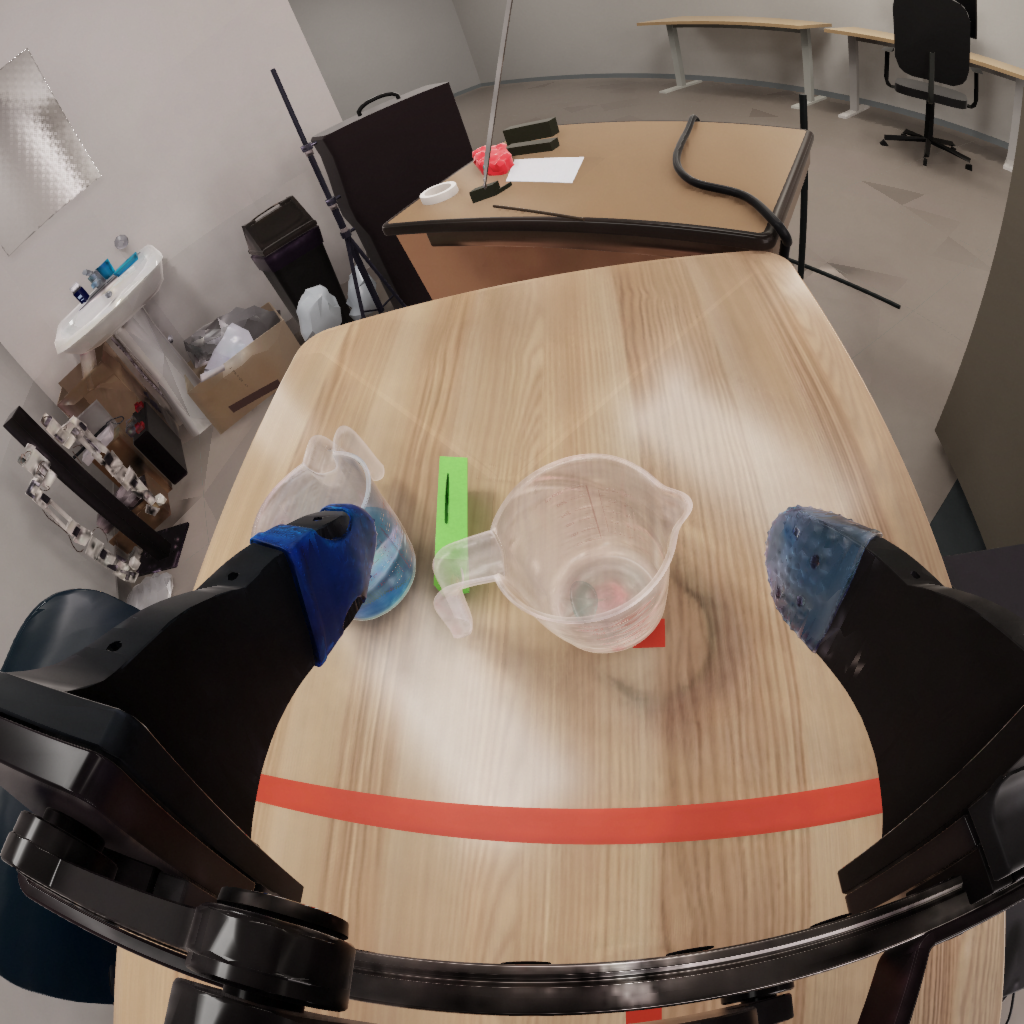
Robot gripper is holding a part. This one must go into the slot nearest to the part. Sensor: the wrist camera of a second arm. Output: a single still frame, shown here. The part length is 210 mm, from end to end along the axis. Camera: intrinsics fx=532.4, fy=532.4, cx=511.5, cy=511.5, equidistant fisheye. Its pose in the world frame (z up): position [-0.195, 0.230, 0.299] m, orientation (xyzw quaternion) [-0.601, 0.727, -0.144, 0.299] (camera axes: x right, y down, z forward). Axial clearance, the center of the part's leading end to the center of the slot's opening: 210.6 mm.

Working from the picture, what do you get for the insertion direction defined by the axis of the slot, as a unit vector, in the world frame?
[-0.04, 0.40, -0.92]
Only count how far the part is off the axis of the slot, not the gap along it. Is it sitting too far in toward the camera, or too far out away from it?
Too far in toward the camera
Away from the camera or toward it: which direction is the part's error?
Toward the camera.
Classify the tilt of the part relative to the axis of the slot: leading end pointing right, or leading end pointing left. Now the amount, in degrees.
0 deg
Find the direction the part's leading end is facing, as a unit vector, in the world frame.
[-0.02, 0.39, -0.92]
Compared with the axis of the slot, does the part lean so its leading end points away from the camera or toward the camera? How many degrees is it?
1 deg away
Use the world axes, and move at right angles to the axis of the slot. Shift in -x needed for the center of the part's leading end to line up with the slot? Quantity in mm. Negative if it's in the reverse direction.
-8.9
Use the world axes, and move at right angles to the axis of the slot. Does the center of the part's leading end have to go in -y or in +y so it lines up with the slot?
+y
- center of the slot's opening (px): (447, 497)
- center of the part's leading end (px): (484, 176)
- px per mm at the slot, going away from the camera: 1.1
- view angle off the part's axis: 76 deg
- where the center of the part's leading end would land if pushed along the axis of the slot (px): (449, 507)
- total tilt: 1 deg
